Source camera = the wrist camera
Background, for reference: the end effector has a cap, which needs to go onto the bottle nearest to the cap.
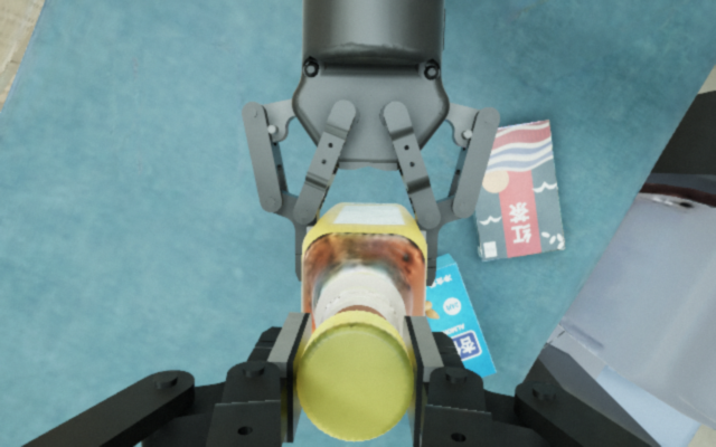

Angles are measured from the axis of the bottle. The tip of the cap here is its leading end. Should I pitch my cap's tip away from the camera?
No.
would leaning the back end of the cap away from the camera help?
yes
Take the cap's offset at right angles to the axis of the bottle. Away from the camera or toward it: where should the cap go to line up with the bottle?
Toward it
